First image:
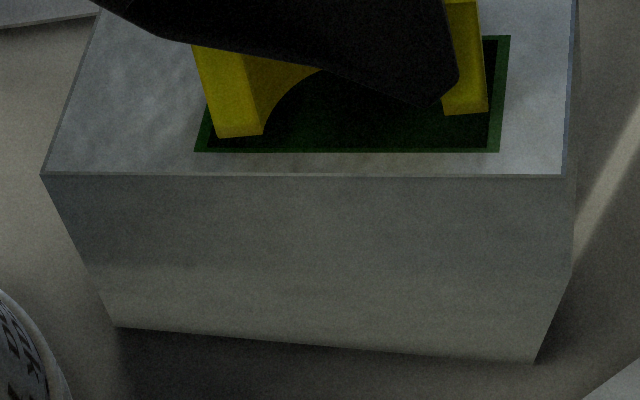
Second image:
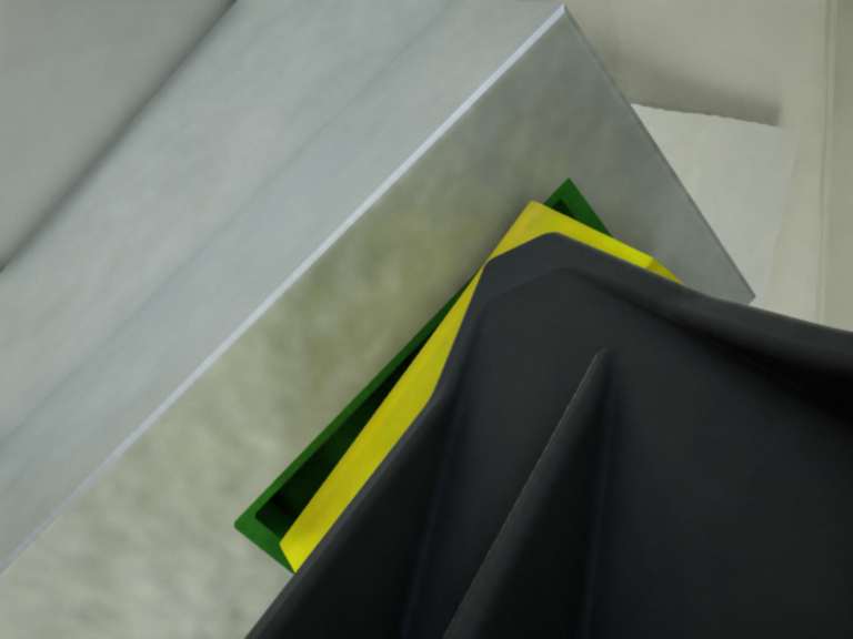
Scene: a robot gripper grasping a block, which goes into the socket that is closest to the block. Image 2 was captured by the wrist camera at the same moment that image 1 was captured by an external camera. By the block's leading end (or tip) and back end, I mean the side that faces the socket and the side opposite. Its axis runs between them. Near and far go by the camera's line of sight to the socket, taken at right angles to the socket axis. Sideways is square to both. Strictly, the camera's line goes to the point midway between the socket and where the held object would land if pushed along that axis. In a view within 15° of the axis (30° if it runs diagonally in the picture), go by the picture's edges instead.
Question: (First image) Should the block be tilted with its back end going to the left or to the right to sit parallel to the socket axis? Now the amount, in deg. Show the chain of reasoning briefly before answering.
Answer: Leading end at (351, 79)
10 mm back along its center line: (345, 47)
If it were straight, that would be at (344, 48)
The difference has a component of 0.9 px to the right
At about 4.41 px/mm, that's 0.9 / 4.41 = 0.2 mm
Its back end leans asin(0.2 / 10) = 1° that way, so its leading end points to the left
=> 1° left
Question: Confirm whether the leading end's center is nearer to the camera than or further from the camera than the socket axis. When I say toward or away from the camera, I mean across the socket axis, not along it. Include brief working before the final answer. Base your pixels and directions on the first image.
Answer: The first image: leading end at (351, 79), socket at (353, 93)
The second image: leading end at (473, 422), socket at (474, 421)
Let g be the gap along the axis, d the offset away from the first image's camera, and s the offset to the right in the first image
s ≈ 0.3 mm
In the first image it looks 3.2 mm out along the axis: 0.71 g + 0.71 d = 3.2
In the second image it looks -0.1 mm out along the axis: 0.59 g - 0.79 d - 0.17 s = -0.1
Solving: g = 2.5 mm, d = 2.0 mm
=> further
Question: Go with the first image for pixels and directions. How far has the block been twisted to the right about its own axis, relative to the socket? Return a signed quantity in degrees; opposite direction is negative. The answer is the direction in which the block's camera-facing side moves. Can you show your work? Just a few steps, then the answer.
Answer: Across its leading end, its midline runs from (222, 93) to (484, 65)
Matched to the socket, that would run from (224, 79) to (483, 79)
So it's rolled about 9° to the right
=> 9
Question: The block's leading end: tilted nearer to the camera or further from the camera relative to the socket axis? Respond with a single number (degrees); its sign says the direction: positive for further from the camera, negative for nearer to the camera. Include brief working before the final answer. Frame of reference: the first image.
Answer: Leading end at (351, 79)
10 mm back along its center line: (345, 47)
If it were straight, that would be at (344, 48)
The difference has a component of 0.5 px further from the camera
At about 3.04 px/mm, that's 0.5 / 3.04 = 0.2 mm
Its back end leans asin(0.2 / 10) = 1° that way, so its leading end points nearer to the camera
=> -1
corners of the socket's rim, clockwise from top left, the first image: (234, 43), (498, 39), (486, 148), (206, 147)
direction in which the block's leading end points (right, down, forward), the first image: [0.16, 0.65, 0.74]
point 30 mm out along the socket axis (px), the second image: (579, 511)
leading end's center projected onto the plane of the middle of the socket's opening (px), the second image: (465, 415)
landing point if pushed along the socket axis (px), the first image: (353, 87)
